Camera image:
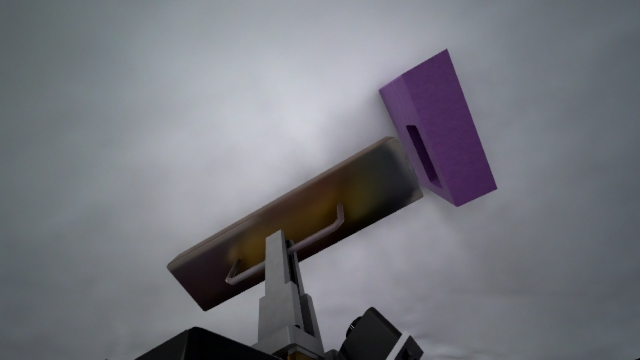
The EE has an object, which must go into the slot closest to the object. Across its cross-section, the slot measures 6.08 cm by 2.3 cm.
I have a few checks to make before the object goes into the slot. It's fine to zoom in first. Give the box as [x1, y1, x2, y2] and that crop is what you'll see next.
[190, 0, 530, 340]
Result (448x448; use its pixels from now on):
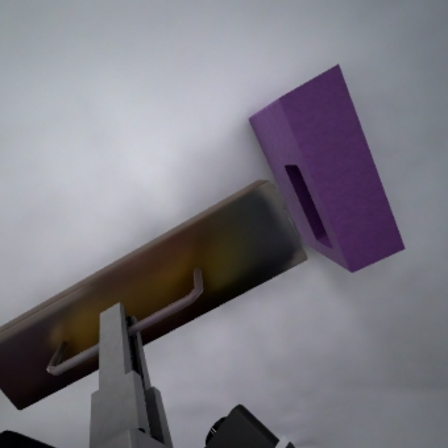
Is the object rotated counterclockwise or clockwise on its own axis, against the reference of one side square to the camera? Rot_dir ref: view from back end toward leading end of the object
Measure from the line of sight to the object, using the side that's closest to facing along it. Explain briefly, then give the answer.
Across its leading end, its midline runs from (265, 178) to (302, 254)
Square to the camera, that would run from (261, 180) to (308, 256)
So it's rolled about 20° clockwise
So: Clockwise
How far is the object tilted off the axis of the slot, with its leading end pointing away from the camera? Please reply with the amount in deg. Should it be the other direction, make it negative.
2
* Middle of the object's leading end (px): (284, 217)
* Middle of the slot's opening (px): (308, 206)
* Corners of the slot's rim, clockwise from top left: (283, 165), (297, 165), (333, 250), (316, 240)
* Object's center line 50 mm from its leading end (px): (216, 255)
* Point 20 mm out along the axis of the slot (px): (280, 220)
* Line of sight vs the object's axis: 75°
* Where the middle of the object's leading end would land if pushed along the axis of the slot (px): (311, 204)
